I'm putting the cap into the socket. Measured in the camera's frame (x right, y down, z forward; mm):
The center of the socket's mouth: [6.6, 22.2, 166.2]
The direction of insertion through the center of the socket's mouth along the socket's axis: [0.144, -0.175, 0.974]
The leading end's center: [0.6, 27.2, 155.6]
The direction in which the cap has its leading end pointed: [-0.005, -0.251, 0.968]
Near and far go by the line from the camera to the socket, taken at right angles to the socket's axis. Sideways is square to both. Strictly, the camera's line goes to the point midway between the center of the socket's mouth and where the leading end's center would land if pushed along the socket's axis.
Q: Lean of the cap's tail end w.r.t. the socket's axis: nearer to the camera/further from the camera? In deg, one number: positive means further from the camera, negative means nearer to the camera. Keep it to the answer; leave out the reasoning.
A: +1
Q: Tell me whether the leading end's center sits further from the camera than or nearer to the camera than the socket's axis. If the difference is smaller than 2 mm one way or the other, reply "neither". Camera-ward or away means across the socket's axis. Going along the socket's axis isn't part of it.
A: further
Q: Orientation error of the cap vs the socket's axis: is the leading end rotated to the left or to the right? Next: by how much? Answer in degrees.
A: 9° left
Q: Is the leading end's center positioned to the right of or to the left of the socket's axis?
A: left
